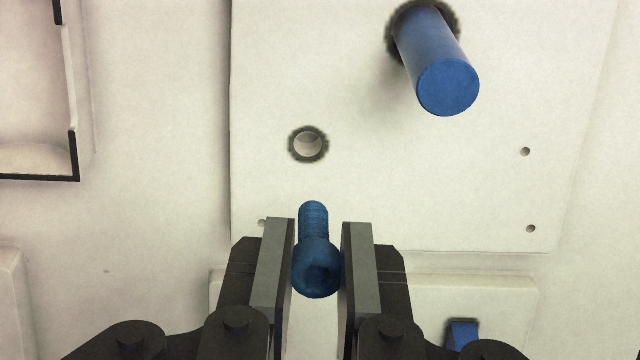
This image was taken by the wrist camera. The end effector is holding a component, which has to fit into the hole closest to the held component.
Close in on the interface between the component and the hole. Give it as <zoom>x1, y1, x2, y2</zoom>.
<zoom>210, 100, 420, 310</zoom>
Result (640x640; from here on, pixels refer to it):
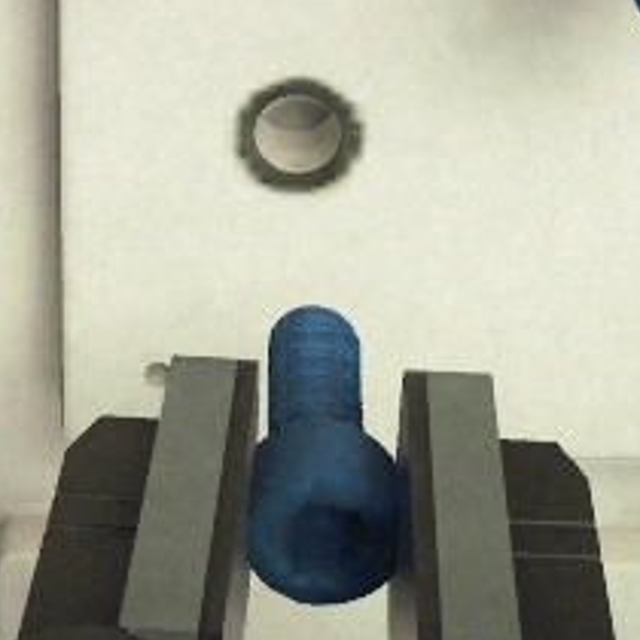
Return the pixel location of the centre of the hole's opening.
(297, 137)
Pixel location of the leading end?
(314, 344)
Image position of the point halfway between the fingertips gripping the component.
(323, 515)
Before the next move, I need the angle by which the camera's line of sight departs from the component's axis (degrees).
33°
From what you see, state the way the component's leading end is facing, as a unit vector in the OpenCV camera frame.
[-0.04, -0.50, 0.86]
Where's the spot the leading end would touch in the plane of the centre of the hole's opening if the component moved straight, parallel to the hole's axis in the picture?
(298, 111)
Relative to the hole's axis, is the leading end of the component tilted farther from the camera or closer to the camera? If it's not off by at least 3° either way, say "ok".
ok
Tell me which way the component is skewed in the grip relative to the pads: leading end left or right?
left
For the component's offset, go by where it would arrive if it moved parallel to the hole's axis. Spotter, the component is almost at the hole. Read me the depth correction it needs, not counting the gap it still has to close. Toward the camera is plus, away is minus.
-2.9 mm
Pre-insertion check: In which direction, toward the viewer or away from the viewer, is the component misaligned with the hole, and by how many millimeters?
Toward the viewer, 2.9 mm
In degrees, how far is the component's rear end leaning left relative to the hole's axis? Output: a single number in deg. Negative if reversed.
1
